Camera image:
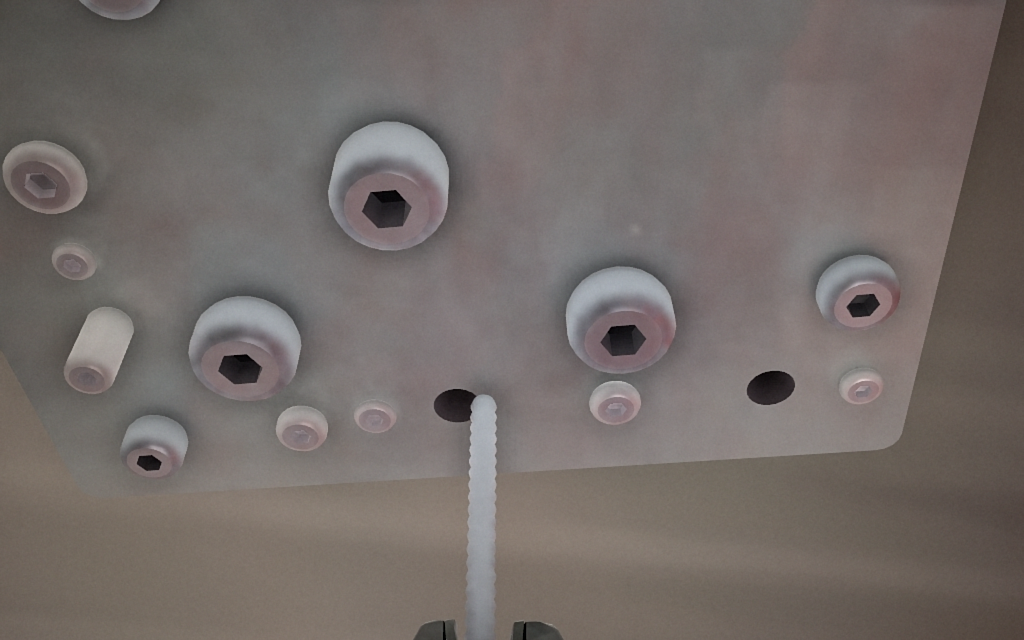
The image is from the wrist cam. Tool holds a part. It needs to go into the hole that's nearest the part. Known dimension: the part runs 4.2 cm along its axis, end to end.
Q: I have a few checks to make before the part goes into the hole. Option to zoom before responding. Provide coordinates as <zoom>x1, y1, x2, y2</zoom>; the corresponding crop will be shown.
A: <zoom>310, 320, 590, 600</zoom>
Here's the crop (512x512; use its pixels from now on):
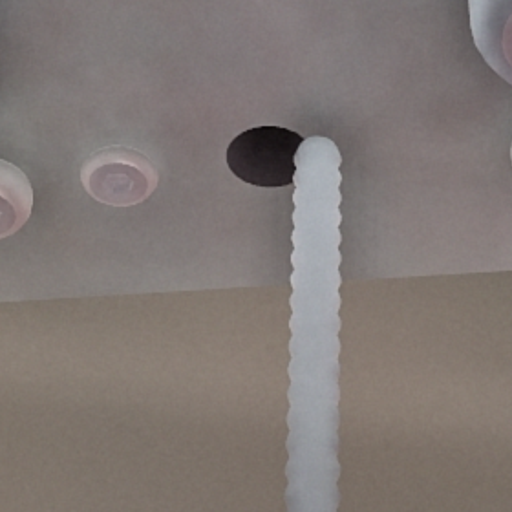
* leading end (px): (317, 150)
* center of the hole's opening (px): (269, 157)
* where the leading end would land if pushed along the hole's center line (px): (317, 133)
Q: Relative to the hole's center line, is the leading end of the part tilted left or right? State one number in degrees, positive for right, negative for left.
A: 0
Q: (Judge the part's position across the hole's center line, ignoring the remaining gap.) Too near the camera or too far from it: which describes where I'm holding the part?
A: Too near the camera.
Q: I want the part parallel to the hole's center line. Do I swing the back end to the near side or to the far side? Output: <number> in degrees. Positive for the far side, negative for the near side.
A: 1
